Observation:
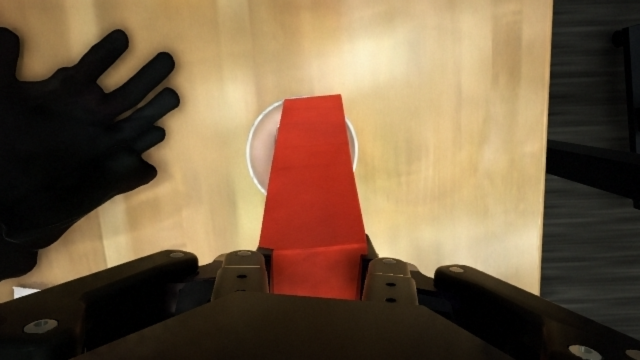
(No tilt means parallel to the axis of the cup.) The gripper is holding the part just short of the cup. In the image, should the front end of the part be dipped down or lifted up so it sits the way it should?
down

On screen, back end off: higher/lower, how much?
Lower, 20°

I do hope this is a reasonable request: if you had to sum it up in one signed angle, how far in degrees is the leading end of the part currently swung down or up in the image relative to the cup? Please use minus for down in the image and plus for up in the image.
+20°

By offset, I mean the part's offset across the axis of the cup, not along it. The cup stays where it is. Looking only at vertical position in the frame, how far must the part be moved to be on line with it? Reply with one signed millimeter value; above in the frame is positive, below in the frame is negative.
-22.7 mm

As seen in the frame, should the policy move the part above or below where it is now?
Below

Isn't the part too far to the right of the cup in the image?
Yes

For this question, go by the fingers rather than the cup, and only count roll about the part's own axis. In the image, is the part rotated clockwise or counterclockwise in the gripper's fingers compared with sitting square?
counterclockwise
